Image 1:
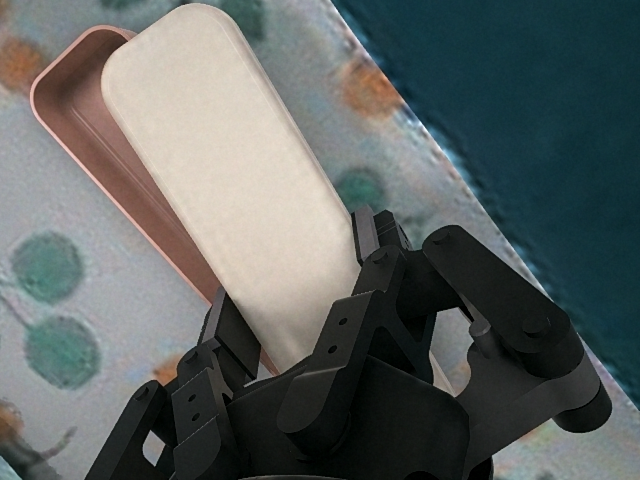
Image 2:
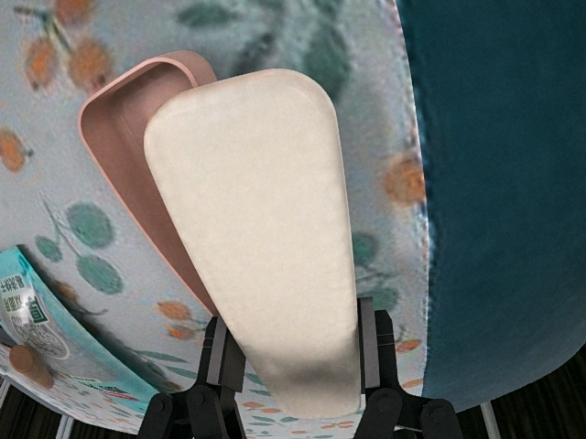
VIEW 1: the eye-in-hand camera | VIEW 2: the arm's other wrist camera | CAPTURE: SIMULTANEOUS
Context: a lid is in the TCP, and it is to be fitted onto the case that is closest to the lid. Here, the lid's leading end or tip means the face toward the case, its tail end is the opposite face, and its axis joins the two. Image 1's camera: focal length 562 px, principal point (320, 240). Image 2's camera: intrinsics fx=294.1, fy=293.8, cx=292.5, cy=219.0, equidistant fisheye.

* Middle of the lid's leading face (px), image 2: (296, 331)
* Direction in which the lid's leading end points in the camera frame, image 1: [0.09, -0.24, 0.97]
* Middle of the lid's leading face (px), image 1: (305, 280)
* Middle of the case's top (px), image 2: (248, 300)
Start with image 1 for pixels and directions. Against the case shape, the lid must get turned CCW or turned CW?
CCW
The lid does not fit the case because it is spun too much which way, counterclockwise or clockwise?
clockwise
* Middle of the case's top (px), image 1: (245, 263)
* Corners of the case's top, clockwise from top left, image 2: (65, 114), (178, 40), (345, 375), (280, 385)
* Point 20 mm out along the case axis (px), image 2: (243, 340)
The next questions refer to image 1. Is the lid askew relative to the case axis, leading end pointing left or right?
Right
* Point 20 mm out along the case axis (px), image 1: (237, 282)
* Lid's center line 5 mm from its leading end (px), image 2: (296, 341)
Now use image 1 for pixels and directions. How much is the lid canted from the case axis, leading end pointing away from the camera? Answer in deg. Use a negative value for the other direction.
1
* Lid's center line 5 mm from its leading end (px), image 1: (304, 284)
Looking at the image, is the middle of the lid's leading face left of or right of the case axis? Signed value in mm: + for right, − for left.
22.9
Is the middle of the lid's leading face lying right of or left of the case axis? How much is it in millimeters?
22.9 mm right
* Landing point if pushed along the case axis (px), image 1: (306, 272)
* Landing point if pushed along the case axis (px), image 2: (296, 314)
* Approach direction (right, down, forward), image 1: [0.01, -0.27, 0.96]
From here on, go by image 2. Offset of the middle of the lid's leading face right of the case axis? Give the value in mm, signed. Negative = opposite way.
21.2
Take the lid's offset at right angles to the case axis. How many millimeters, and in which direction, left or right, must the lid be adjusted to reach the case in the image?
21.2 mm, left
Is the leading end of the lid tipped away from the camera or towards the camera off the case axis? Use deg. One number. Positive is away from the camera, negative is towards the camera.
3
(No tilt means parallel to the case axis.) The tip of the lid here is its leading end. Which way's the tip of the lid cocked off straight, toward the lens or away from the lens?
Away
